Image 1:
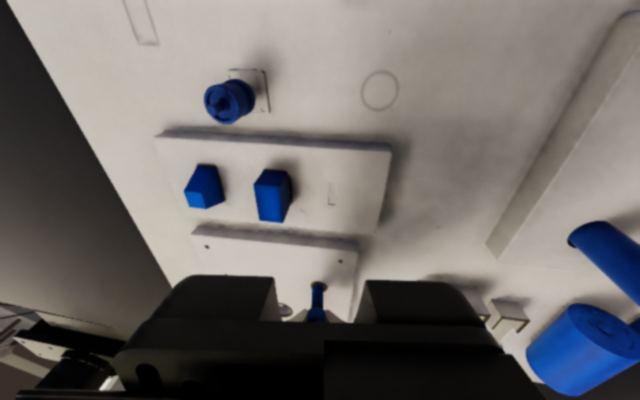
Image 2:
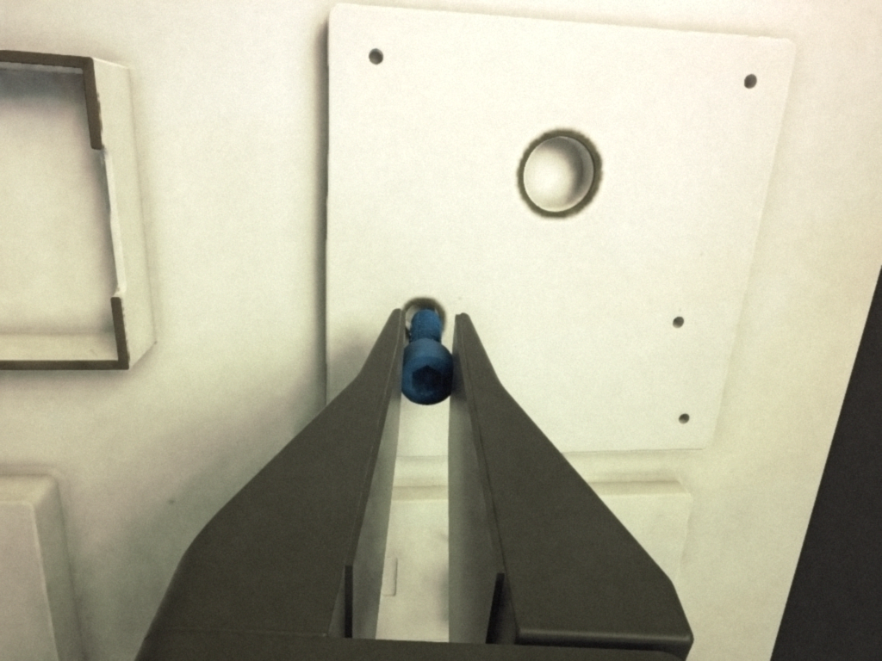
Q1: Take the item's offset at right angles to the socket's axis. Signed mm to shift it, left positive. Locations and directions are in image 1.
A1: -1 mm
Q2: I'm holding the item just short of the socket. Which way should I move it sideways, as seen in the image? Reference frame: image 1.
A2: Right.
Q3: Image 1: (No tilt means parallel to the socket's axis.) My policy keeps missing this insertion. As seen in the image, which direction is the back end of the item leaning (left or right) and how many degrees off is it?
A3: Right, 5 degrees
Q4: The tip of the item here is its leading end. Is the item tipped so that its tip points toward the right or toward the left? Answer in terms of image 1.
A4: Its tip points toward the left.
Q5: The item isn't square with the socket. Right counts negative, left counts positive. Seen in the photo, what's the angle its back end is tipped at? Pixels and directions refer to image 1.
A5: -5°
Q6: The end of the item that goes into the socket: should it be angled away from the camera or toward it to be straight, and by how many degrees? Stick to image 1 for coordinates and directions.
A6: Toward the camera, 9°
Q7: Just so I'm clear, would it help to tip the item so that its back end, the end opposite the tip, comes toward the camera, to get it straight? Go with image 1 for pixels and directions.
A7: No
